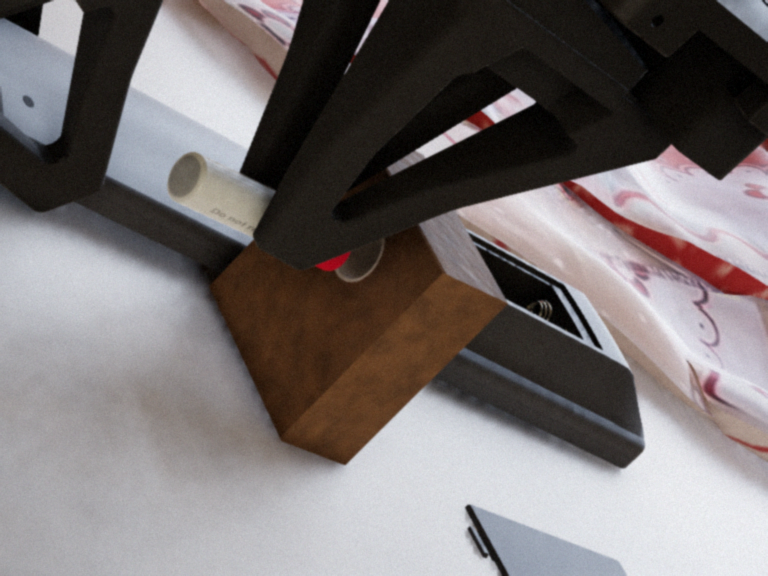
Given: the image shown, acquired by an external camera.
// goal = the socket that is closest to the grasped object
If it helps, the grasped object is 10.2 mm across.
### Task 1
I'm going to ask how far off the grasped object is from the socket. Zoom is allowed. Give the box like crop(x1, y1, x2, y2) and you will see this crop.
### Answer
crop(180, 130, 440, 390)
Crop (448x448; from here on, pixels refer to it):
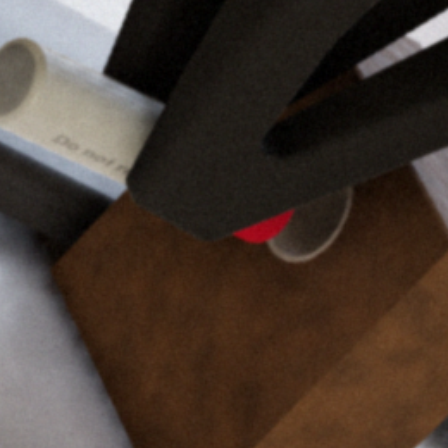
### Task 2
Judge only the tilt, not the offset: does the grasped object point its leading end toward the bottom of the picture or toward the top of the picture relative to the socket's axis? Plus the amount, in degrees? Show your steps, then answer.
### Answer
Leading end at (274, 205)
30 mm back along its center line: (96, 121)
If it were straight, that would be at (95, 122)
The difference has a component of 1.6 px toward the top of the picture
At about 8.89 px/mm, that's 1.6 / 8.89 = 0.2 mm
Its rear end leans asin(0.2 / 30) = 0° that way
=> 0°
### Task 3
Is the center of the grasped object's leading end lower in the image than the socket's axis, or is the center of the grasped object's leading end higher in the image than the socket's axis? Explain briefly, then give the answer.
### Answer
Leading end at (274, 205), socket at (307, 205)
Gap along the axis ≈ 4.7 mm
Pushed straight in, it lands at (301, 218)
Its miss has a component of 14.3 px toward the bottom of the picture
Scale that way ≈ 8.5 px/mm
Offset = 14.3 / 8.5 = 1.7 mm
=> lower
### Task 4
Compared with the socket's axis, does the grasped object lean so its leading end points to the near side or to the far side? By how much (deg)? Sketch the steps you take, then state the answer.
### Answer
Leading end at (274, 205)
30 mm back along its center line: (96, 121)
If it were straight, that would be at (95, 122)
The difference has a component of 1.2 px to the near side
At about 5.69 px/mm, that's 1.2 / 5.69 = 0.2 mm
Its rear end leans asin(0.2 / 30) = 0° that way
=> 0°
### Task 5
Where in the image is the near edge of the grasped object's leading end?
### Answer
(301, 217)
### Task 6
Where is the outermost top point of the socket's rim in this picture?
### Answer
(330, 155)
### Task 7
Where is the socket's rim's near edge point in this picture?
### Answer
(341, 220)
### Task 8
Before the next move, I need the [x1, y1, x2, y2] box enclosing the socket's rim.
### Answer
[268, 154, 347, 256]
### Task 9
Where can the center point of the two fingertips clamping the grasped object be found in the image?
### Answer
(144, 178)
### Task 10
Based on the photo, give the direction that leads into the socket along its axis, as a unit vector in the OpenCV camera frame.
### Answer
[0.66, 0.30, 0.69]
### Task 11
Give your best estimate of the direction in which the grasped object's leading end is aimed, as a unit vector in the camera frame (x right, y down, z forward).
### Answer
[0.65, 0.30, 0.69]
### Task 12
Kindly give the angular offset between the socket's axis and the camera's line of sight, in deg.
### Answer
47
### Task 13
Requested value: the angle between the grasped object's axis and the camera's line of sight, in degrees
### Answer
47
